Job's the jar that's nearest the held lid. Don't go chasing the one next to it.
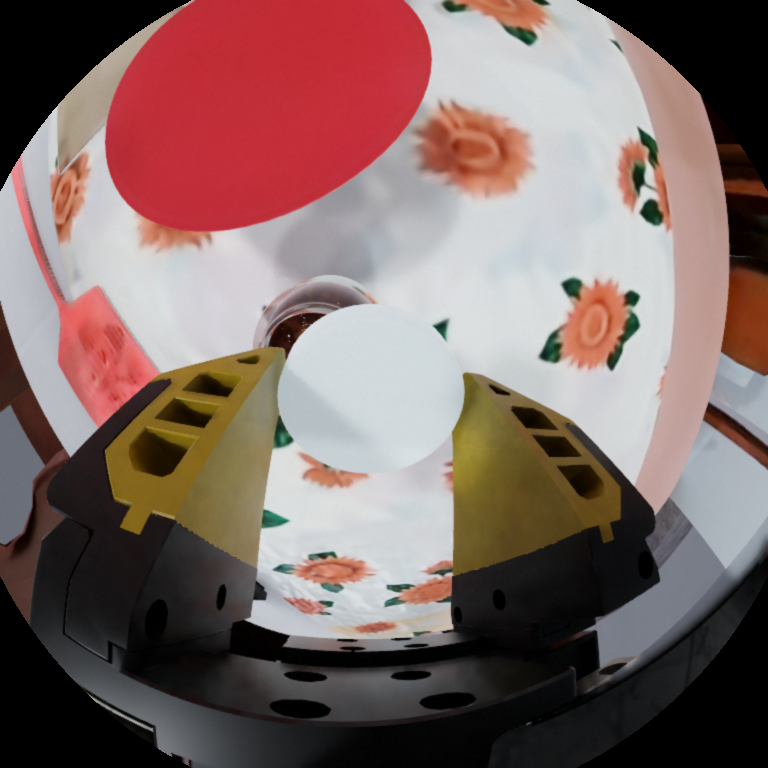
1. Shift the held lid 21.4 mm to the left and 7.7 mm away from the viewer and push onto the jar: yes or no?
No. Tilt the held lid's tail end 5.1 deg toward the viewer, pivoting on its leading end. Then make that move, and push it straight on.
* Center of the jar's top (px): (313, 369)
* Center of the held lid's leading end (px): (370, 389)
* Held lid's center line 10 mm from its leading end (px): (372, 407)
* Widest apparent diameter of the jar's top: 124 px
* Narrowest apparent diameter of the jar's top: 114 px
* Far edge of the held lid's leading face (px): (356, 452)
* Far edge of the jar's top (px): (307, 422)
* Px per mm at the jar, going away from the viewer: 2.2
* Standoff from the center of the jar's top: 25.3 mm
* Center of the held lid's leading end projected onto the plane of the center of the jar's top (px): (368, 361)
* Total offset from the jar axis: 22.8 mm
